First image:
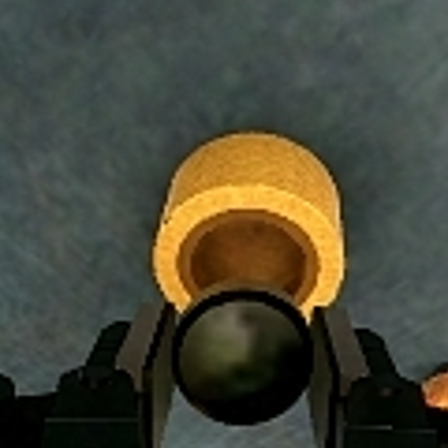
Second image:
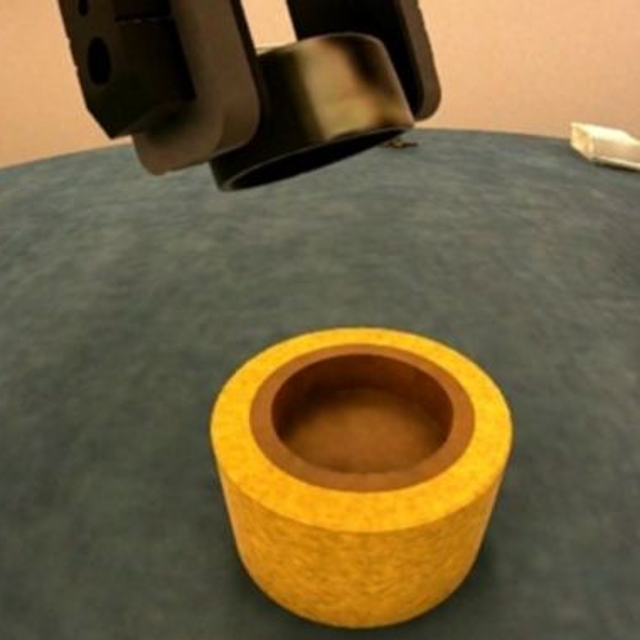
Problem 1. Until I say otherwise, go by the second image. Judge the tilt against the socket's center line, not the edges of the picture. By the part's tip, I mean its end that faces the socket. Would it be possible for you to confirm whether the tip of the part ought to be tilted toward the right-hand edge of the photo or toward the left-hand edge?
It ought to be tilted toward the left-hand edge.

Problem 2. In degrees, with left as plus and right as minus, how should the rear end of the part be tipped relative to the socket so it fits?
-19°

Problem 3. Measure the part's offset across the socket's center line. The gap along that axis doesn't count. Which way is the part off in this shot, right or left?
It's off to the left.

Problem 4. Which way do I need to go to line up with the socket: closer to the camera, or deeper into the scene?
Closer to the camera.

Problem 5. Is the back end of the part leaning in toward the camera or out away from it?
away

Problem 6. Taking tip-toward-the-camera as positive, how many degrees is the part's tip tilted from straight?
19 degrees
